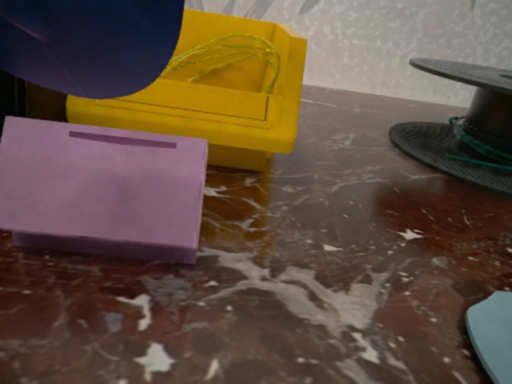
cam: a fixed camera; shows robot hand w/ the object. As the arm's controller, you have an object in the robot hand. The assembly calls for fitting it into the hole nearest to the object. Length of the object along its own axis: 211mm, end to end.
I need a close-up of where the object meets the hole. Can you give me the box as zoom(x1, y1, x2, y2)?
zoom(0, 0, 240, 240)
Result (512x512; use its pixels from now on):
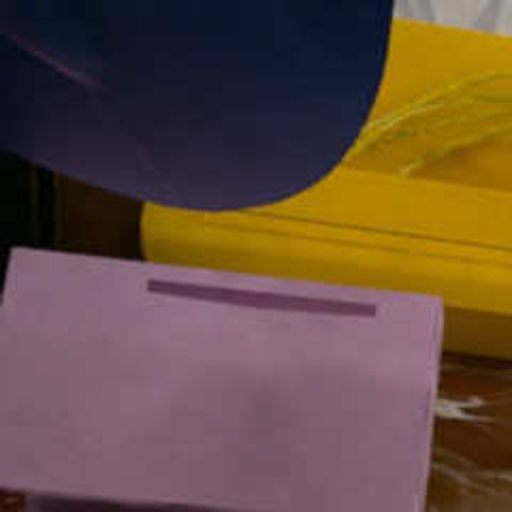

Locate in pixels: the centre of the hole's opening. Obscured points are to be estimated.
(262, 300)

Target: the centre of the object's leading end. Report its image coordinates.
(191, 206)

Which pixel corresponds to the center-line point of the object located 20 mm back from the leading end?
(131, 129)

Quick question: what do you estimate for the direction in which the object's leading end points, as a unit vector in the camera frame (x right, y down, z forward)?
[-0.08, 0.18, 0.98]

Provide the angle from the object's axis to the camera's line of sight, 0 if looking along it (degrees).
28

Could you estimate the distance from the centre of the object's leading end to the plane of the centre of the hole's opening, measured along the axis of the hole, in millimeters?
29.8

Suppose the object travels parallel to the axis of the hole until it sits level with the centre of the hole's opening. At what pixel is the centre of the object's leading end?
(247, 274)

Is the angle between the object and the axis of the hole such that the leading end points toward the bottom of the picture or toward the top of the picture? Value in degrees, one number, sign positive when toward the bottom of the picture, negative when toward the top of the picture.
2

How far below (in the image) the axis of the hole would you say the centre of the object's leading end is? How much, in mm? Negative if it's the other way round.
-4.3

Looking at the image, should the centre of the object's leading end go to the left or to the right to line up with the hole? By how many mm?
2.6 mm right
